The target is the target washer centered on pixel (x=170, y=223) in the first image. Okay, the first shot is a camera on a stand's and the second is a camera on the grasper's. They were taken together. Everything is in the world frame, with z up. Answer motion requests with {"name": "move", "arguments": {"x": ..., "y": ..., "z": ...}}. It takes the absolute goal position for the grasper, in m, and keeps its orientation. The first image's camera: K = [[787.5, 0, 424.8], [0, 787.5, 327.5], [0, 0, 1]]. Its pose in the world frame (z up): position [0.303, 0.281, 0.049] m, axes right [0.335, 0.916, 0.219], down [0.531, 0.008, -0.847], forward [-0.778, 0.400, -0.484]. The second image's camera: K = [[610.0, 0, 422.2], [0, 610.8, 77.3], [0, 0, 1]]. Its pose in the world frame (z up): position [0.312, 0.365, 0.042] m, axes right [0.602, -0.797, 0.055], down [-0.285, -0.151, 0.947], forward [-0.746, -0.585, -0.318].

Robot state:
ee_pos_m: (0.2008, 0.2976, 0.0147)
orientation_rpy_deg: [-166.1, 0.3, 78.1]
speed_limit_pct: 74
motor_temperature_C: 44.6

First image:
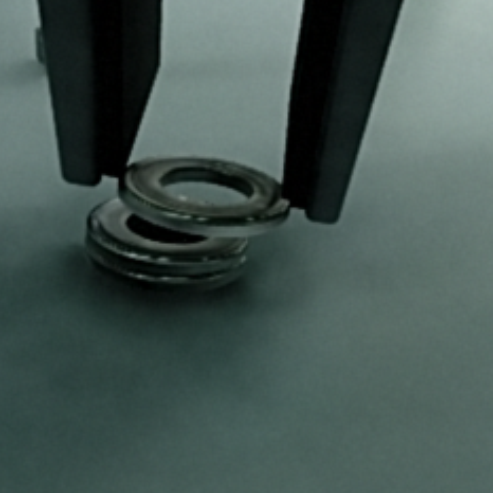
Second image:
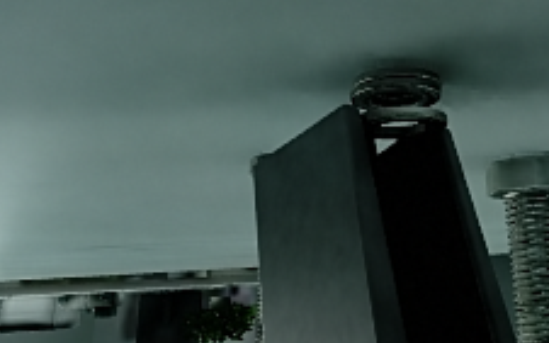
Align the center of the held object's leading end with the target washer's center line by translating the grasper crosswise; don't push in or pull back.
{"name": "move", "arguments": {"x": 0.1954, "y": 0.2944, "z": 0.0147}}
